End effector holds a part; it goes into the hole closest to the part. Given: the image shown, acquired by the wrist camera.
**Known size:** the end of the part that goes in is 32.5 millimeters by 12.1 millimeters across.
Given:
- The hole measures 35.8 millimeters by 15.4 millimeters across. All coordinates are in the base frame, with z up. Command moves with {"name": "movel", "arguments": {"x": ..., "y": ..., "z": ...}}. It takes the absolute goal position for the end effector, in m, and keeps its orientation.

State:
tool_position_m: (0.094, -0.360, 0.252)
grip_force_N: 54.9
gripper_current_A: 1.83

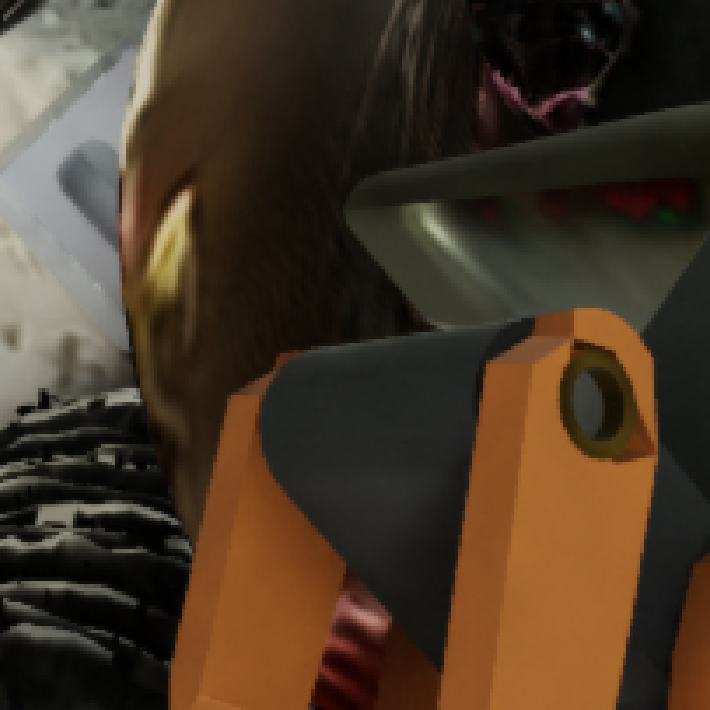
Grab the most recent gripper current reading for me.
1.83 A
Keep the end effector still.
{"name": "movel", "arguments": {"x": 0.094, "y": -0.360, "z": 0.252}}
